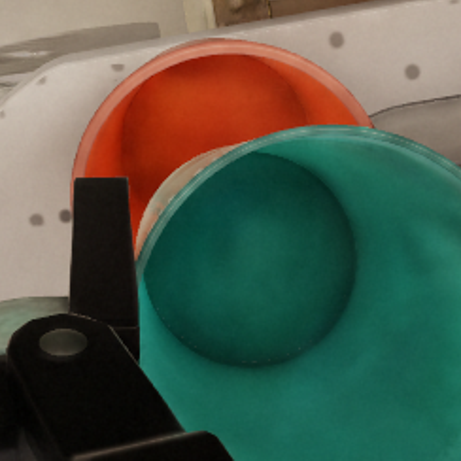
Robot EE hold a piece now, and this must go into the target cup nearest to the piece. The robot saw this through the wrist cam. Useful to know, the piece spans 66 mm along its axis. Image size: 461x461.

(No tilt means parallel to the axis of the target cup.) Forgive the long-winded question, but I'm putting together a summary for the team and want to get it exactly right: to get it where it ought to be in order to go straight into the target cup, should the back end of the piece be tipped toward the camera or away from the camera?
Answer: Away
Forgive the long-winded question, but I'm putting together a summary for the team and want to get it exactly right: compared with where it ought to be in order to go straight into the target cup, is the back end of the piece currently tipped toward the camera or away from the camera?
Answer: Toward
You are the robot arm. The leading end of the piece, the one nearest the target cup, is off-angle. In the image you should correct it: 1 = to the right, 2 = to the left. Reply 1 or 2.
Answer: 1
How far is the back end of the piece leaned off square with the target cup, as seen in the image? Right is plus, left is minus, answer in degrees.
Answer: 7°
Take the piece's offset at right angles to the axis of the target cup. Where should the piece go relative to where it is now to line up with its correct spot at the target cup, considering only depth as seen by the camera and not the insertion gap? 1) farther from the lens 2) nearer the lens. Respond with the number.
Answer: 2
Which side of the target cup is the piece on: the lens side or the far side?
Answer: the far side
